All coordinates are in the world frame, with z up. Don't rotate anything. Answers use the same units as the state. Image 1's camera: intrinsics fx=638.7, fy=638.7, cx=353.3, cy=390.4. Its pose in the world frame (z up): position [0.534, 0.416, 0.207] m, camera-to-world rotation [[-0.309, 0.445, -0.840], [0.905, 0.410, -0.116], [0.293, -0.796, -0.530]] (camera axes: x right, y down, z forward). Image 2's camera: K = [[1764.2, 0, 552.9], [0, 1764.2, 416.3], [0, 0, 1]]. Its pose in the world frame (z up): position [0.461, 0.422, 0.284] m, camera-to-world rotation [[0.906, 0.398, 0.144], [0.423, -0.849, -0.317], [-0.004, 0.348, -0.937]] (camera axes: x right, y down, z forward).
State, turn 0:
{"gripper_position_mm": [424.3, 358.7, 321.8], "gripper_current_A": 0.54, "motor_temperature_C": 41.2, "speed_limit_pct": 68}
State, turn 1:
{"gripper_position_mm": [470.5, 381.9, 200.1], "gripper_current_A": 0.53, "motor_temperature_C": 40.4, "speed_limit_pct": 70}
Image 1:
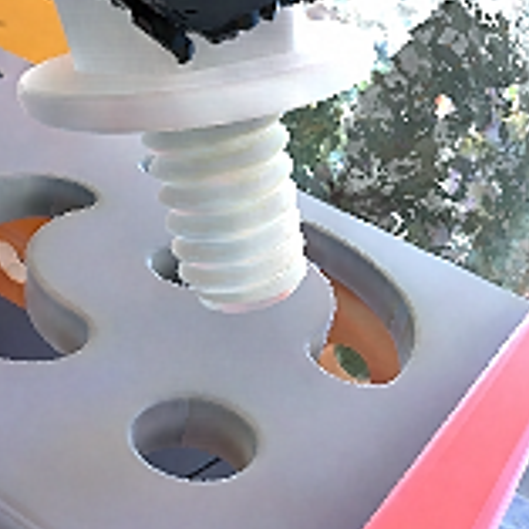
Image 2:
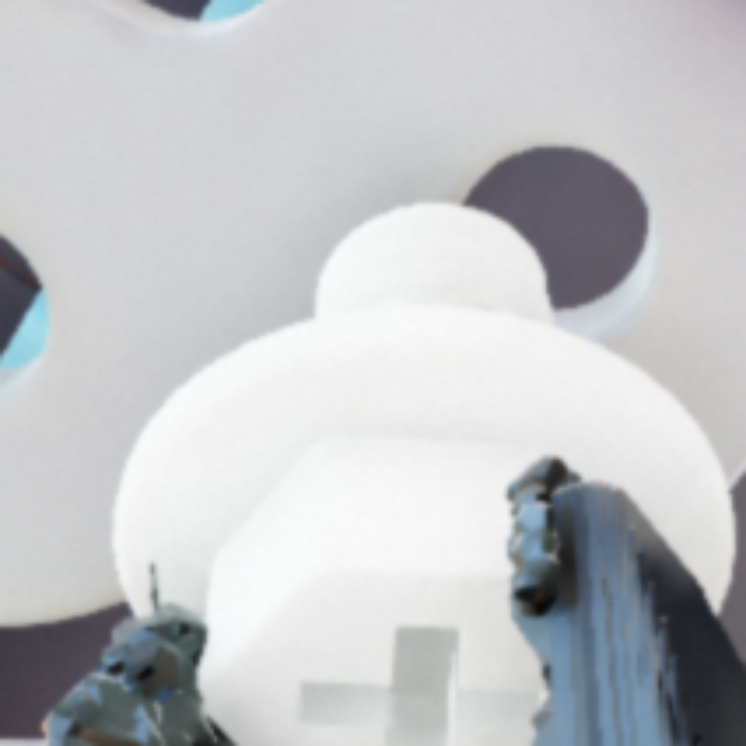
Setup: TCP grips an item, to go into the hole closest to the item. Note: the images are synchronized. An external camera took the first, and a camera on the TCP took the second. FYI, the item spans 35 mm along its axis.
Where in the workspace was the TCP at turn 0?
[424.3, 358.7, 321.8]
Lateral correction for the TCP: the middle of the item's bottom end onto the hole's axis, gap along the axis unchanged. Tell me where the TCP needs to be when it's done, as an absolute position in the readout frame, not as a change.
[478.6, 382.4, 200.1]
